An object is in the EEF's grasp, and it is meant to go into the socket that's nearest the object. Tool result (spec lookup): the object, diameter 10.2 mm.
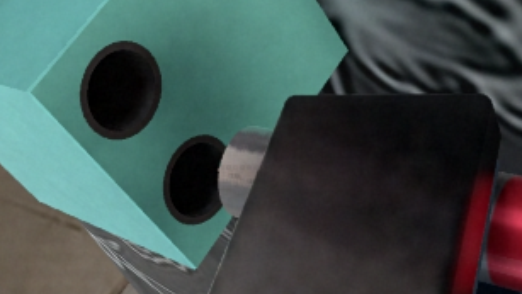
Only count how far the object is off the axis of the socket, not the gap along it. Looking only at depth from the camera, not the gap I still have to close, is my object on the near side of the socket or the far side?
It's on the near side.
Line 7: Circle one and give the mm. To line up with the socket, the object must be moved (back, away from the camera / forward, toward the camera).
Back, away from the camera, 1.9 mm
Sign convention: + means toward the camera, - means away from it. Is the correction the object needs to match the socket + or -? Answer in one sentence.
The correction is -.
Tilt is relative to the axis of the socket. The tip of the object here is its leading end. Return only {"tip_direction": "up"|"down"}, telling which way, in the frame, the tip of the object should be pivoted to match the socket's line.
{"tip_direction": "up"}
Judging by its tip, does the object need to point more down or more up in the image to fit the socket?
up
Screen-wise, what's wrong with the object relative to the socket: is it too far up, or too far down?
It's too far down on the screen.
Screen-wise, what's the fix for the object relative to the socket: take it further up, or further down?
Take it further up on the screen.
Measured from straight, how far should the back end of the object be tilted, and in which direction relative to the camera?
11°, toward the camera
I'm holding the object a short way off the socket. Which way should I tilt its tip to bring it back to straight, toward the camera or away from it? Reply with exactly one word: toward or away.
away
